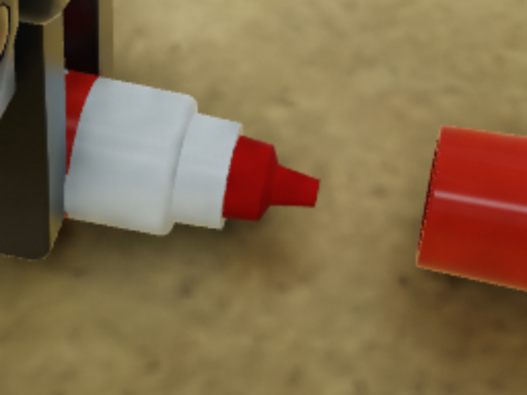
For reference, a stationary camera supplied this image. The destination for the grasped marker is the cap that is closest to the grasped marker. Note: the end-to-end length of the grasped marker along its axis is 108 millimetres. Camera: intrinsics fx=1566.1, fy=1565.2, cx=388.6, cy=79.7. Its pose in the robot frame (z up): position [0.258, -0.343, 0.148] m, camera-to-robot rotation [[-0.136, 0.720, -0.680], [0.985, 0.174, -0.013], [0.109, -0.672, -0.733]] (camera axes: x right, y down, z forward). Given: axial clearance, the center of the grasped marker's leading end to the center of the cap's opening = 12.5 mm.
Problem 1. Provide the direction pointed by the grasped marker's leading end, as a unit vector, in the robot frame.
[0.01, 1.00, -0.02]

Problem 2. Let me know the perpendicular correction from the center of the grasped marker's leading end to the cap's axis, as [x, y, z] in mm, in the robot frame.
[-0.5, 0.0, 2.6]

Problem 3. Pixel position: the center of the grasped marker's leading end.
[317, 193]

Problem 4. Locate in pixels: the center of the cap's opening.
[428, 195]

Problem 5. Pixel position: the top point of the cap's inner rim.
[438, 137]

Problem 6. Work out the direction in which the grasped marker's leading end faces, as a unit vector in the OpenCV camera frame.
[0.98, 0.19, 0.00]

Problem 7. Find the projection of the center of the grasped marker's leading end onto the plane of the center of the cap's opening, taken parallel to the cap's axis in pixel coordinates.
[424, 212]

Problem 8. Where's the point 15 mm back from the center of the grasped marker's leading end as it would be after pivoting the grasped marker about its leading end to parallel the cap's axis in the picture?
[188, 170]
